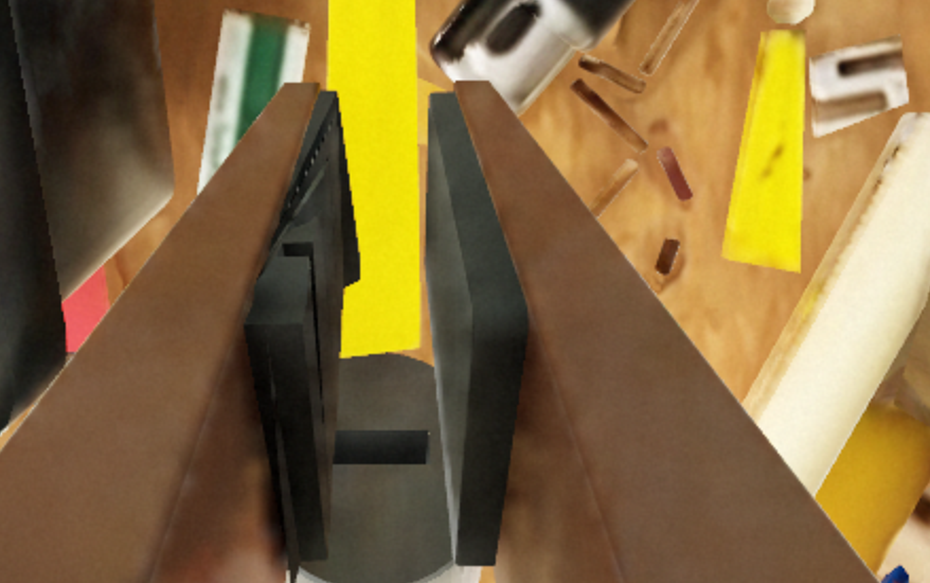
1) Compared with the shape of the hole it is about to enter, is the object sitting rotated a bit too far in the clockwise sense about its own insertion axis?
No

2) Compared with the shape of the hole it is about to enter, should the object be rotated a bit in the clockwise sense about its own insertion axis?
Yes

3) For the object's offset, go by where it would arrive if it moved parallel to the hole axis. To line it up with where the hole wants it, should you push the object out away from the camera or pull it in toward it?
Pull in

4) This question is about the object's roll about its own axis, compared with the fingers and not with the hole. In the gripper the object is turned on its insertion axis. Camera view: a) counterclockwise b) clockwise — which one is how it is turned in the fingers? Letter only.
a
